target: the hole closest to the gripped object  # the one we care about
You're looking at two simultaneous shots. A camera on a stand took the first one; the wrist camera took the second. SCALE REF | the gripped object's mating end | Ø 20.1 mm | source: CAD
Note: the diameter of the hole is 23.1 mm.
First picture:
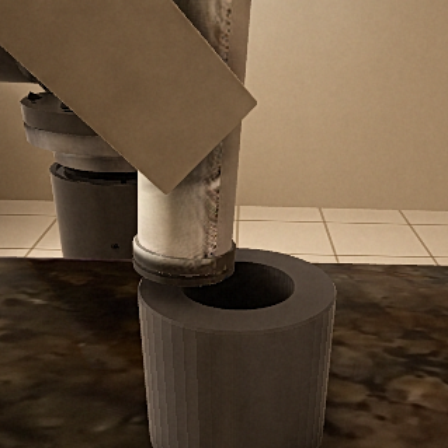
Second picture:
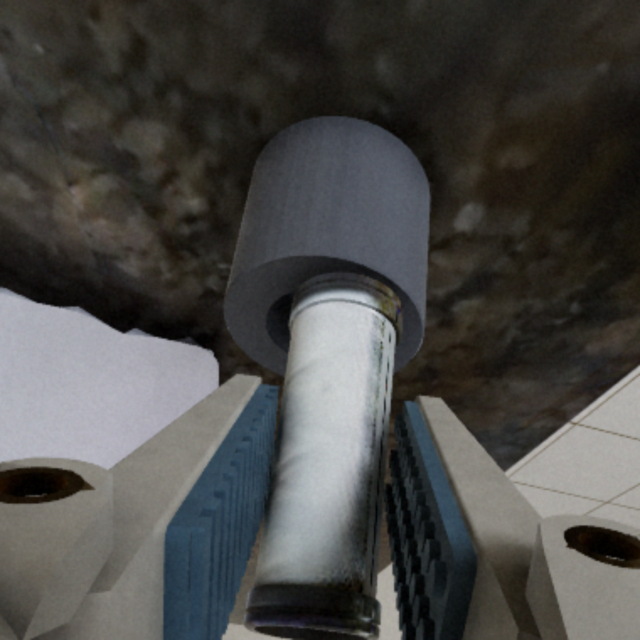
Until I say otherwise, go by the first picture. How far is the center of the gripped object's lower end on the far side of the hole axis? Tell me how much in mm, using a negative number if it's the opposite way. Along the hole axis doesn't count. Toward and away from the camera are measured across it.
3
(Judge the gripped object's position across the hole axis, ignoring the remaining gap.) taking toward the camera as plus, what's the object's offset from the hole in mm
-3 mm
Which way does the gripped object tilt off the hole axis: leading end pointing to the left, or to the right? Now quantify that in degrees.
4 degrees left
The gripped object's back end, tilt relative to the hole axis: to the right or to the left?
Right
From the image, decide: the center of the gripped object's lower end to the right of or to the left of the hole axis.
Left
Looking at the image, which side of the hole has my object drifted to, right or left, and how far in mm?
Left, 11 mm
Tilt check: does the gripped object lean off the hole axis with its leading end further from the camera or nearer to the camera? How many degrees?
1 degree nearer
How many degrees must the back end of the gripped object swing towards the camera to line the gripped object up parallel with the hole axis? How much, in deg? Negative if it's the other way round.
1
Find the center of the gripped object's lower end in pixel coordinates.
(184, 267)
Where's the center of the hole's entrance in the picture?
(238, 283)
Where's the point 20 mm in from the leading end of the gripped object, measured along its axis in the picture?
(188, 168)
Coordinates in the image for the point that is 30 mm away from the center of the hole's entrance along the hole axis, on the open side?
(239, 130)
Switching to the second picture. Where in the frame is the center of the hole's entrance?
(323, 330)
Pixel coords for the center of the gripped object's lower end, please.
(347, 307)
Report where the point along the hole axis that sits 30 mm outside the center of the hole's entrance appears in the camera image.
(305, 464)
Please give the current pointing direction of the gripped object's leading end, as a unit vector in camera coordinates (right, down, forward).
[0.08, -0.93, 0.37]
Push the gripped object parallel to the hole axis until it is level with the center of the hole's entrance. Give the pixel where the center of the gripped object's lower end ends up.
(349, 297)
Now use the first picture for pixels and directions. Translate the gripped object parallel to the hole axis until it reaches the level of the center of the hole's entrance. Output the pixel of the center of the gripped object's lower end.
(185, 278)
